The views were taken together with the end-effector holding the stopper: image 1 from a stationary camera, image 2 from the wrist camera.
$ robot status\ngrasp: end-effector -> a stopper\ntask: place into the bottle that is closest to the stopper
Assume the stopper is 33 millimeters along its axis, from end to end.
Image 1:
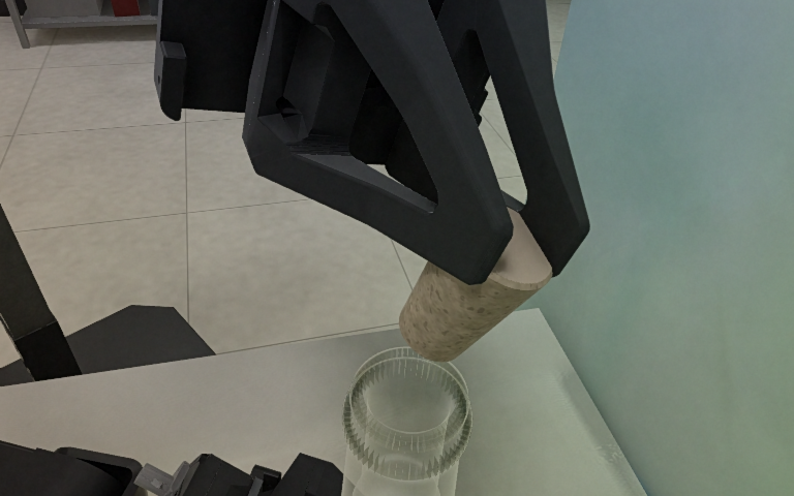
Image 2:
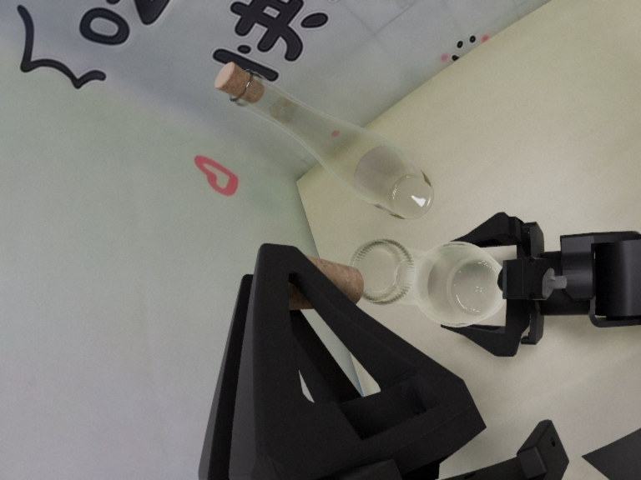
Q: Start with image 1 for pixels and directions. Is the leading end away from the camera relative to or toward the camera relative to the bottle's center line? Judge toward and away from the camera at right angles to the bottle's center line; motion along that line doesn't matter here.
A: away

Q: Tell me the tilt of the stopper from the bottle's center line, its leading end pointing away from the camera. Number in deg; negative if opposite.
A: +3

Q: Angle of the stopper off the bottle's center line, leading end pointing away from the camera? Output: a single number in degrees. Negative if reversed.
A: +3
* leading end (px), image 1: (430, 332)
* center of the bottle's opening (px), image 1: (410, 389)
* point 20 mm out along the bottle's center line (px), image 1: (417, 332)
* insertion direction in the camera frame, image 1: [-0.06, 0.76, 0.64]
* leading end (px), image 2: (352, 287)
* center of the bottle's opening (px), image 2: (371, 270)
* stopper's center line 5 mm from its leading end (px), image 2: (342, 286)
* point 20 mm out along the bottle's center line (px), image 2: (347, 265)
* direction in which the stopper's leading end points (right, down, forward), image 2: [0.86, 0.16, 0.48]
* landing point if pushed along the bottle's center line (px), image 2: (366, 288)
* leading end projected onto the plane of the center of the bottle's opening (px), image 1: (425, 364)
